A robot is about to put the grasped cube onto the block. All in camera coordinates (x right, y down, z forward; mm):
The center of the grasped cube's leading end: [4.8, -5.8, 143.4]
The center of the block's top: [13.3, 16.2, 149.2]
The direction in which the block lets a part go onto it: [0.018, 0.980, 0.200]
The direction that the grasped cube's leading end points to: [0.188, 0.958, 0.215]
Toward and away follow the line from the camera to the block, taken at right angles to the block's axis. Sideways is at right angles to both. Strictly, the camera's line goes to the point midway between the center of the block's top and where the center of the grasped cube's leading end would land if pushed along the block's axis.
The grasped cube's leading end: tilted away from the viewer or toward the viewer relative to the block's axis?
Away

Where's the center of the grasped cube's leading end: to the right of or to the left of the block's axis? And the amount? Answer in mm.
Left, 8 mm

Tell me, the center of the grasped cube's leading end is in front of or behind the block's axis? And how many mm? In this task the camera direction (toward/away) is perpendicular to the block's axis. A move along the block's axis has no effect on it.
In front, 2 mm

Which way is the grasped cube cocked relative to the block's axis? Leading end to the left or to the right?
Right
